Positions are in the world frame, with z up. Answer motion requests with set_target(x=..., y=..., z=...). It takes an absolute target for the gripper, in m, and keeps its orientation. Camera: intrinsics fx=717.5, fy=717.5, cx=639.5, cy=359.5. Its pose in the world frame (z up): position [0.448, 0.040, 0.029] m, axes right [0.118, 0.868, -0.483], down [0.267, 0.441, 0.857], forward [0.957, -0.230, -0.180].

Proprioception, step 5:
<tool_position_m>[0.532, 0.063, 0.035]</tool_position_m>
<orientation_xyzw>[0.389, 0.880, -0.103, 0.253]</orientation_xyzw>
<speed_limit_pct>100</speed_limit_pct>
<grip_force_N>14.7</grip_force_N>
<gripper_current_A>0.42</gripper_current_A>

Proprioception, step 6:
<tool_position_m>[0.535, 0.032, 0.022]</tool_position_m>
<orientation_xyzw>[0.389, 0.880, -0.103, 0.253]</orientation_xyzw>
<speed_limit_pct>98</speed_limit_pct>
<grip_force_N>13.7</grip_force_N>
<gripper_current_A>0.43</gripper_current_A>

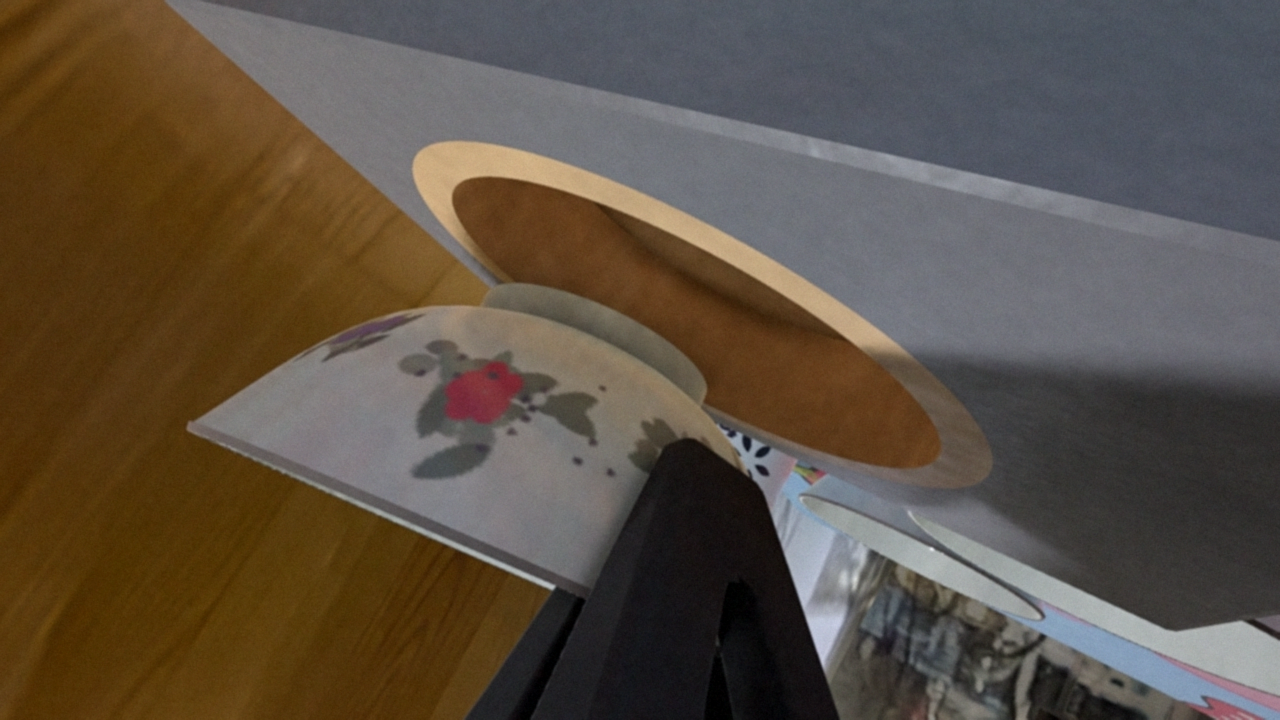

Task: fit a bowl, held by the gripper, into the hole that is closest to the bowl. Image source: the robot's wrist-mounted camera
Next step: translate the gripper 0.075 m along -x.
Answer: set_target(x=0.460, y=0.032, z=0.022)
